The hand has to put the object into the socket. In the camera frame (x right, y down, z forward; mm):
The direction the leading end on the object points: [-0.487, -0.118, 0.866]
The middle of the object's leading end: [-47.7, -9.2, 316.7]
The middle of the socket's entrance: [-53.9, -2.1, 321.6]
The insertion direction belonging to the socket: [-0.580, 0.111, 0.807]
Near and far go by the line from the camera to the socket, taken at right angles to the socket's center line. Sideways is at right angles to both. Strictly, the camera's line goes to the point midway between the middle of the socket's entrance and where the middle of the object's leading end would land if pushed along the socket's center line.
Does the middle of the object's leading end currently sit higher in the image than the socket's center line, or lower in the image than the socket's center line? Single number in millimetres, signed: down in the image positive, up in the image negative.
-5.5
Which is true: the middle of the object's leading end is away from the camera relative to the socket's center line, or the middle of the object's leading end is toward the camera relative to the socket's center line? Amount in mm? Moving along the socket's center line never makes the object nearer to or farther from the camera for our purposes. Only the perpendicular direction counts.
away, 3.6 mm
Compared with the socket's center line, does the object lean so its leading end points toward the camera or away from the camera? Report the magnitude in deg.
away, 9.6 degrees
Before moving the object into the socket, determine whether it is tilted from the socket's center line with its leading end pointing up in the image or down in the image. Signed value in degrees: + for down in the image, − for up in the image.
-11.1
